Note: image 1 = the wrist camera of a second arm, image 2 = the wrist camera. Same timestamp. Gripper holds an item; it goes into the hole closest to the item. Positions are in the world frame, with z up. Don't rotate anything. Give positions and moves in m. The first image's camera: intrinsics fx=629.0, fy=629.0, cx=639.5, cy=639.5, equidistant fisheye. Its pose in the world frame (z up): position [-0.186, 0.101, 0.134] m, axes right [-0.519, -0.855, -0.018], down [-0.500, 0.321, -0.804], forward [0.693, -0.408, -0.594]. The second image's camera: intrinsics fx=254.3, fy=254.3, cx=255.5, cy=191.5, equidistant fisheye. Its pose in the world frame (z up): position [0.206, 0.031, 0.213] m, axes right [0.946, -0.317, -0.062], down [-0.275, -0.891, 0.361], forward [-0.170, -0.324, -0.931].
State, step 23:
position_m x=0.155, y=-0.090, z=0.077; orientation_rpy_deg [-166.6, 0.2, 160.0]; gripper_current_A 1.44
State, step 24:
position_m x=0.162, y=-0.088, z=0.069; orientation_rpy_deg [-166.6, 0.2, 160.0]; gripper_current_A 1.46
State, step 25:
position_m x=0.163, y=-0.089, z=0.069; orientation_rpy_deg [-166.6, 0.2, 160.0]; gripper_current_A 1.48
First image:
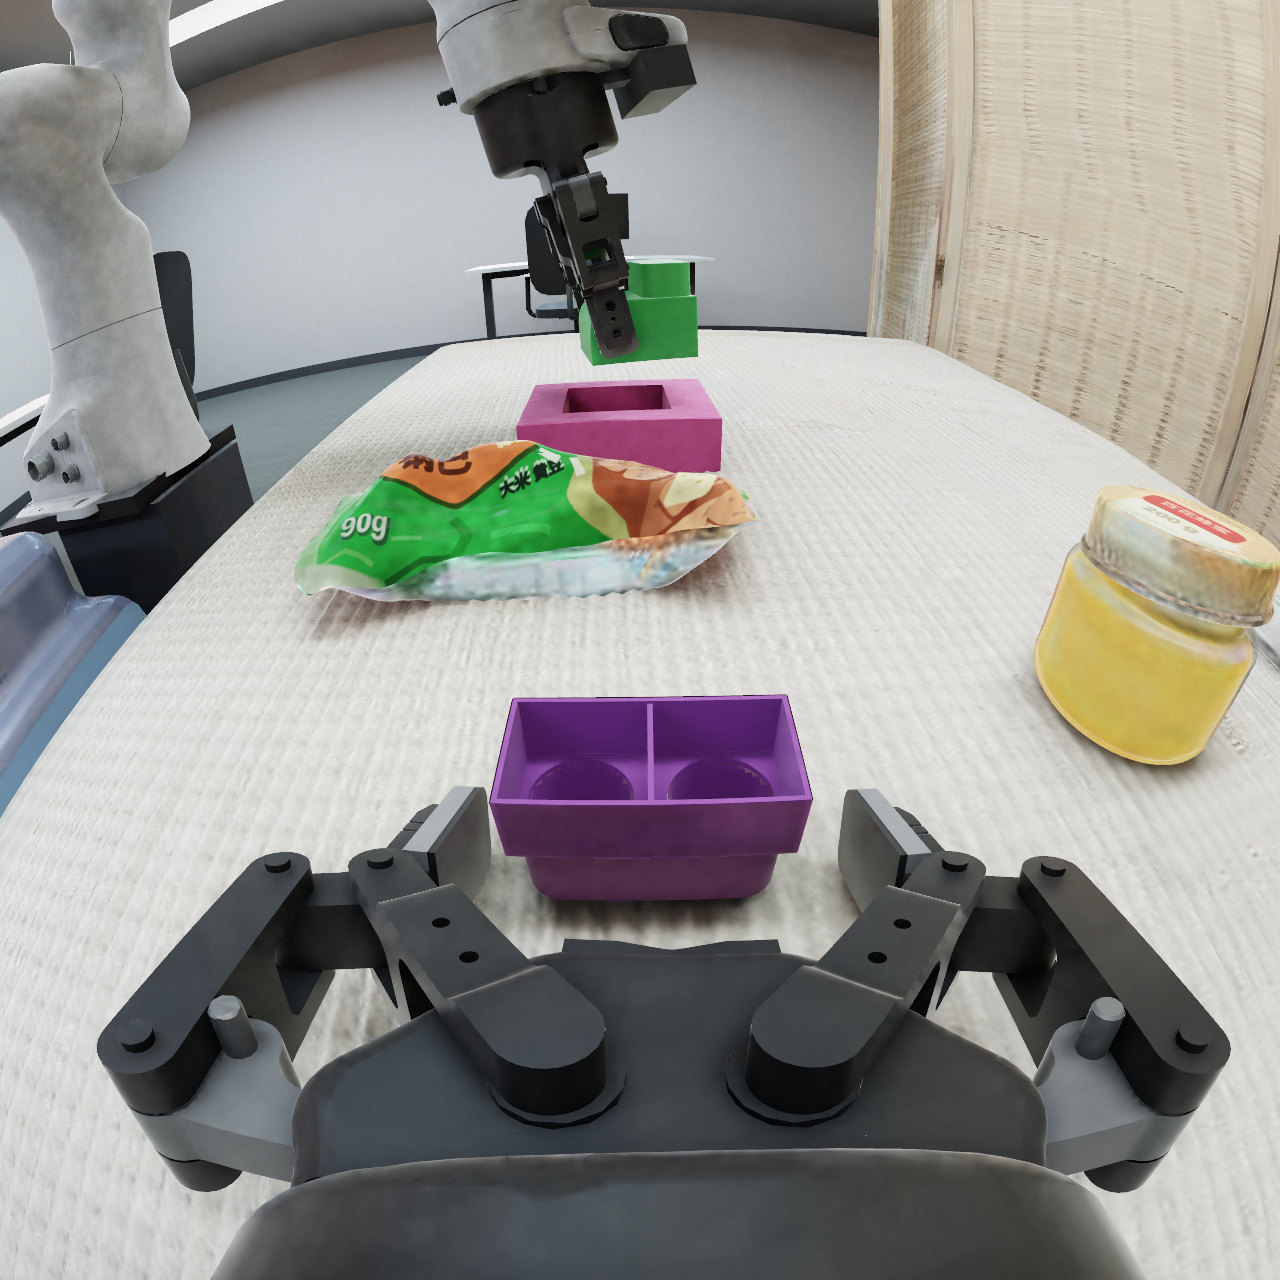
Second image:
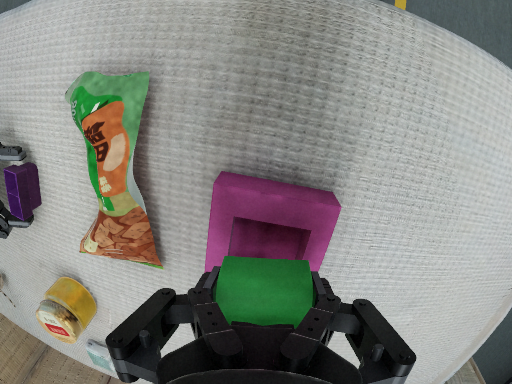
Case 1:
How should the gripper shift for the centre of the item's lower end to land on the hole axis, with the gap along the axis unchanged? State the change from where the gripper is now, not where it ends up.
x=0.004, y=0.013, z=0.000

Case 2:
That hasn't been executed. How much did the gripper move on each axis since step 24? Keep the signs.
x=0.001, y=-0.001, z=0.000
